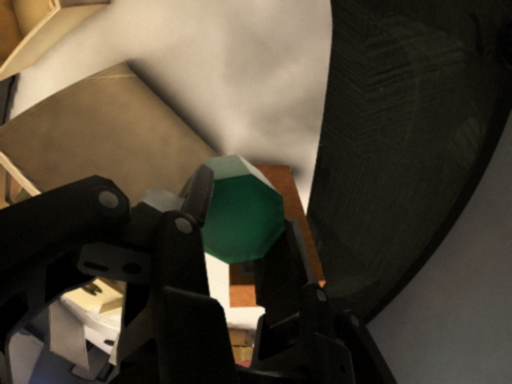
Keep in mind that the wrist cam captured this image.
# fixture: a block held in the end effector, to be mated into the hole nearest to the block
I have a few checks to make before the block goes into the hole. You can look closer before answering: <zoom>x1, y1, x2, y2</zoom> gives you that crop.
<zoom>120, 84, 420, 384</zoom>
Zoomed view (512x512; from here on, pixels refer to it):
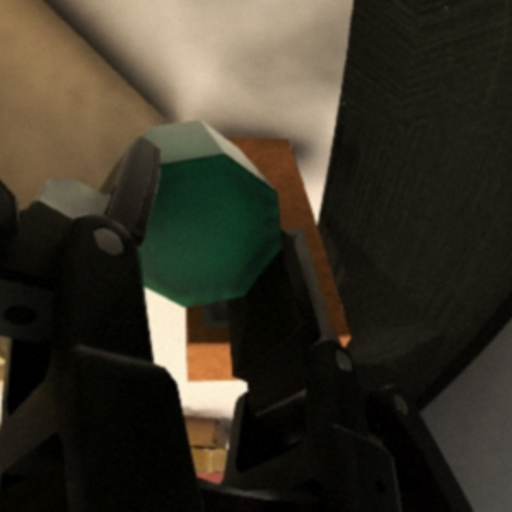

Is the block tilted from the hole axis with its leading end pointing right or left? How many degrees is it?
12 deg right

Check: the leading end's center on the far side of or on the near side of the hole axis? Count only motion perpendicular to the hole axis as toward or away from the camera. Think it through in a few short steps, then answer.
Leading end at (203, 263), hole at (260, 273)
Gap along the axis ≈ 29.0 mm
Pushed straight in, it lands at (200, 316)
Its miss has a component of 51.8 px to the near side
Scale that way ≈ 2.23 px/mm
Offset = 51.8 / 2.23 = 23.2 mm
Final answer: near side

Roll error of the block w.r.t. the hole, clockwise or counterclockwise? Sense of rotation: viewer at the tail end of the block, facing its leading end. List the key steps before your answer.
Across its leading end, its midline runs from (171, 268) to (234, 257)
Matched to the hole, that would run from (171, 266) to (234, 259)
So it's rolled about 7° counterclockwise
Final answer: counterclockwise

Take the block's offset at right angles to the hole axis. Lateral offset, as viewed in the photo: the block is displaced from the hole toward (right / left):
Left

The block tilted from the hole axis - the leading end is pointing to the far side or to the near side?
near side

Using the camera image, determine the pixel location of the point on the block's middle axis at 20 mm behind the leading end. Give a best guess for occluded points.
(193, 200)

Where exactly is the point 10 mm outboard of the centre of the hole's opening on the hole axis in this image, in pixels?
(263, 256)

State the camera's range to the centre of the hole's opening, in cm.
16.1 cm

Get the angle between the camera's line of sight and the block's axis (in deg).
59

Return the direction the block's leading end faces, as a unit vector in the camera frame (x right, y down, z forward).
[0.10, 0.93, 0.36]

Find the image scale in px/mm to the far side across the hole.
2.0

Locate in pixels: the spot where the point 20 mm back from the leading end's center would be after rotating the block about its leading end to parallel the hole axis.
(206, 213)
